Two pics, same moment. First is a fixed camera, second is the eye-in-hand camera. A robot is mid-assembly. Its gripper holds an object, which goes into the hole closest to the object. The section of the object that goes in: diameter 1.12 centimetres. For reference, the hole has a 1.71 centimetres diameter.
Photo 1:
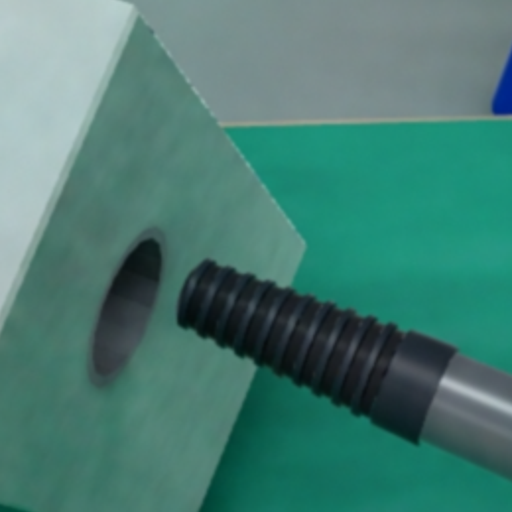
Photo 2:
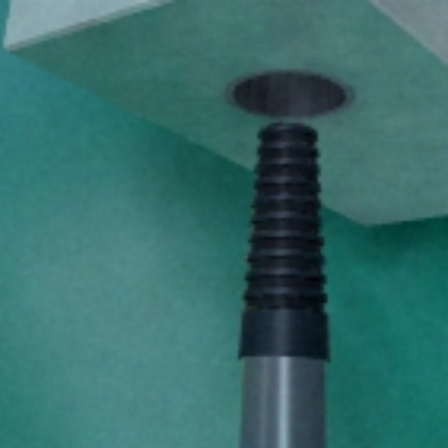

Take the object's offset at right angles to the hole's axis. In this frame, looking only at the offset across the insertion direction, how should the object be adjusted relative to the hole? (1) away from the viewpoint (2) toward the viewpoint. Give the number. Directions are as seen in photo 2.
1
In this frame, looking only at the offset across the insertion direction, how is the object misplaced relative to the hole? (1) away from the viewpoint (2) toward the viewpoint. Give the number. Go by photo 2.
2
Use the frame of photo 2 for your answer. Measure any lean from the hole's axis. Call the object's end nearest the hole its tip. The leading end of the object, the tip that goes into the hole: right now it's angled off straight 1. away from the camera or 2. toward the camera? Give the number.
2
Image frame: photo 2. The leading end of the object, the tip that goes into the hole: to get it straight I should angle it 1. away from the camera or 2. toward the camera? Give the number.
1
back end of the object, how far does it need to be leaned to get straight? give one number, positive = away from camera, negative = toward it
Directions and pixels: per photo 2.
-4°
